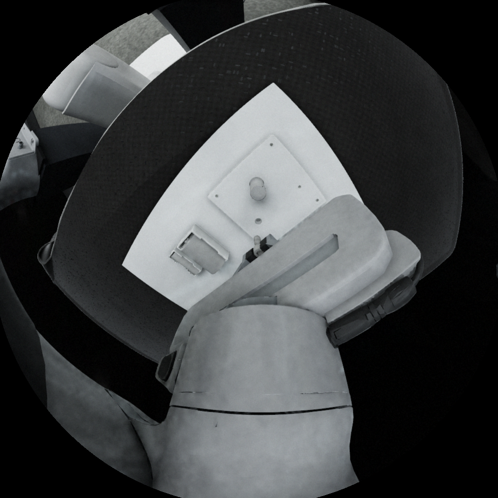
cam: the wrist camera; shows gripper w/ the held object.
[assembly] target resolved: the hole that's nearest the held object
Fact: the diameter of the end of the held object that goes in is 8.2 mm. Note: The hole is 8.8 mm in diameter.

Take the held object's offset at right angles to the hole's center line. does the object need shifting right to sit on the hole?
yes

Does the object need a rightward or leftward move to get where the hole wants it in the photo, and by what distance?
Rightward, 3.5 mm

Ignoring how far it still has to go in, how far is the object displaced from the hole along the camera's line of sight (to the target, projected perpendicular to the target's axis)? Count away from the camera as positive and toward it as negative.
+9.3 mm

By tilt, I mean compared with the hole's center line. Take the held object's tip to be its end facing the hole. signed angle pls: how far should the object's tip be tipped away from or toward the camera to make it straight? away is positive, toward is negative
+5°

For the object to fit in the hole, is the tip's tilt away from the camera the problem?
No
